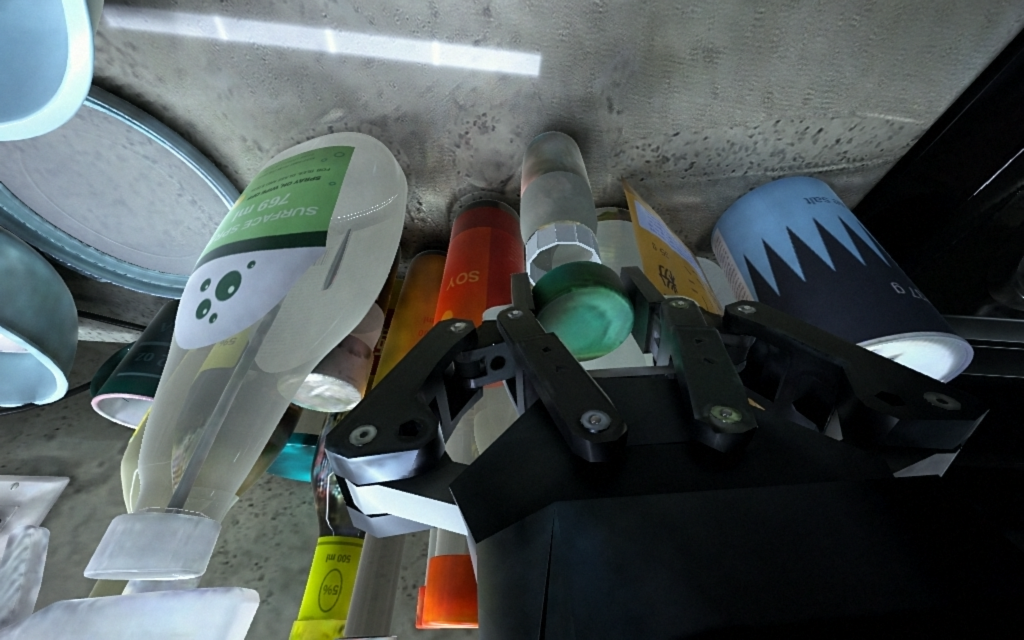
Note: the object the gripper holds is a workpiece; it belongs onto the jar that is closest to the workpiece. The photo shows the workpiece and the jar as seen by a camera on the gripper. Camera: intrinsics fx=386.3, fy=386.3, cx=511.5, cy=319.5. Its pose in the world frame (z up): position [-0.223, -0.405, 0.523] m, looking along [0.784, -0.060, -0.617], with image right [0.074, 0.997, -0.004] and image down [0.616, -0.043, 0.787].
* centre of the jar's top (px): (563, 270)
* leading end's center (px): (575, 301)
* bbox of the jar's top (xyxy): [526, 241, 601, 294]
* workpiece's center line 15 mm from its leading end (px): (581, 324)
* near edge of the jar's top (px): (559, 241)
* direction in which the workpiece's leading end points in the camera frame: [-0.05, -0.65, 0.76]
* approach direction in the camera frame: [0.00, -0.79, 0.62]
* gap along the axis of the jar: 27.2 mm
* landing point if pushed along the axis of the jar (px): (569, 257)
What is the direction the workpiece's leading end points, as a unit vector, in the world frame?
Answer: [0.19, -0.06, -0.98]
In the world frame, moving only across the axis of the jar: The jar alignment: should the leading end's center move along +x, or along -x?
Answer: +x
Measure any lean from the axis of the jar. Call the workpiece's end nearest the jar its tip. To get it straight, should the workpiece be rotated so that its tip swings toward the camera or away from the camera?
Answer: Toward the camera
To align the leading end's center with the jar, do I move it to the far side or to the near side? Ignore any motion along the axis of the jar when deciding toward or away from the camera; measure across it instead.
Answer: far side
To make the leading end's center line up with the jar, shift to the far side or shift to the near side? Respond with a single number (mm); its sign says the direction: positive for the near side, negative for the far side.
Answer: -7.4
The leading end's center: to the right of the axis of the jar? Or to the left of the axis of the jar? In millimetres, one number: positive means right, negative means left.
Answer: 3.7
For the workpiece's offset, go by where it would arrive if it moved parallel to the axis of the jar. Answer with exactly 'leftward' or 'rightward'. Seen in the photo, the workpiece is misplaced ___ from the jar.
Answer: rightward
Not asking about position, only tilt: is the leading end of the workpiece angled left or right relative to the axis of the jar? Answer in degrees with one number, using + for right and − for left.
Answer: -5
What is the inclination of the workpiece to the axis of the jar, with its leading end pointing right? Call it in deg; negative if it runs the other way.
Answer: -5
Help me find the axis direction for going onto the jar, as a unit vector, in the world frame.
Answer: [0.00, 0.00, -1.00]
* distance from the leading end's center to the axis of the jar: 8.3 mm
